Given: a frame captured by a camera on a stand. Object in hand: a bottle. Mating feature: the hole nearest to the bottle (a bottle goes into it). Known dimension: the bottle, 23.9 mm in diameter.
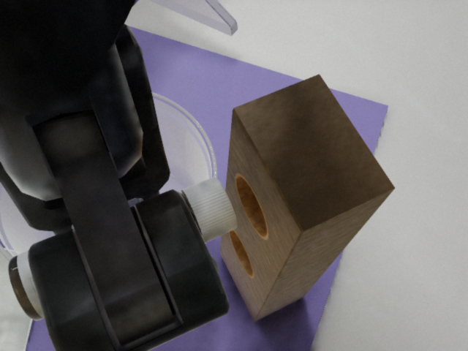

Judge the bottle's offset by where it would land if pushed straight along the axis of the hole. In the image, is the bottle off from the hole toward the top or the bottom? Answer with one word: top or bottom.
top

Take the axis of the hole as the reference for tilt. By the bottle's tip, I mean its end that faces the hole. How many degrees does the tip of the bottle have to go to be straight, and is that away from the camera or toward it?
2.1°, away from the camera

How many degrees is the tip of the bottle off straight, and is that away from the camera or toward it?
2.1°, toward the camera
